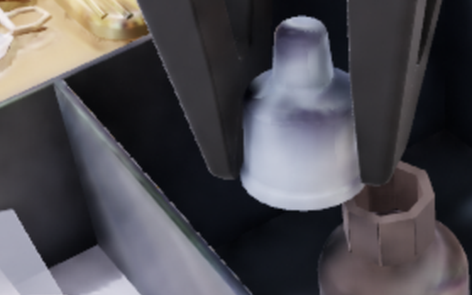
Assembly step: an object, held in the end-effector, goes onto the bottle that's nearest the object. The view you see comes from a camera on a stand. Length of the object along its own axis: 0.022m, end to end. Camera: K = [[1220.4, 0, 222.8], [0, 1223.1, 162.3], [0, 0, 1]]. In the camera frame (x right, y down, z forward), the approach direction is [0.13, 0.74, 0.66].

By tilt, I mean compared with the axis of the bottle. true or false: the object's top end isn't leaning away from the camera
false
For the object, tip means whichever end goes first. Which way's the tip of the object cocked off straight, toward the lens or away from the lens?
Toward
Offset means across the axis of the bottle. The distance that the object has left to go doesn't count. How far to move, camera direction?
2.8 mm away from the camera.
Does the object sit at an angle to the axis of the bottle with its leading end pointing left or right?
Left
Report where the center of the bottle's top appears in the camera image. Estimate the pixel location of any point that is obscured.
(387, 190)
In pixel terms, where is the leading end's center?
(303, 176)
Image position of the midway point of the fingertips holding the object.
(310, 164)
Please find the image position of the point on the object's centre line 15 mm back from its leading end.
(301, 74)
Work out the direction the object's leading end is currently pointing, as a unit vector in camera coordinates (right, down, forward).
[0.05, 0.86, 0.51]
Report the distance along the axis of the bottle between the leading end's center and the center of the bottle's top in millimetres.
6.4 mm
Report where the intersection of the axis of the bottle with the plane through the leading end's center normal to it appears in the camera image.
(385, 155)
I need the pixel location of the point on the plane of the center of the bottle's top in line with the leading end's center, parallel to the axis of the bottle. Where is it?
(307, 211)
